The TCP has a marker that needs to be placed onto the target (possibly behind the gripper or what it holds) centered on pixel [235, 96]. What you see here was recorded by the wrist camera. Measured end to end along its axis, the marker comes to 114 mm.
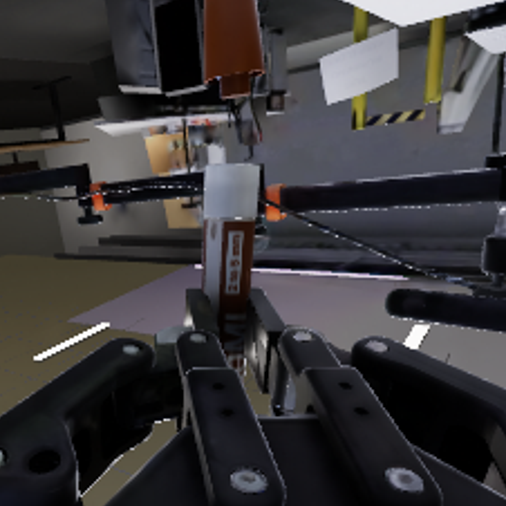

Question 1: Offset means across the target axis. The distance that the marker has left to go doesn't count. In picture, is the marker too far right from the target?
No
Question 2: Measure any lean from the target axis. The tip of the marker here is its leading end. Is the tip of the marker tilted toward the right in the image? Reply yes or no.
yes
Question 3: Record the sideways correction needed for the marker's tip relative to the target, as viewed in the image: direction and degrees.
Left, 8°
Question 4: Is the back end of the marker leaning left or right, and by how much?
Left, 8°
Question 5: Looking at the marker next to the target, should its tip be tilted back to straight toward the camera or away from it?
Its tip should be tilted back toward the camera.
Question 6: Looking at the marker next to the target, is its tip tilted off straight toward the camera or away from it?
Its tip is tilted off away from the camera.
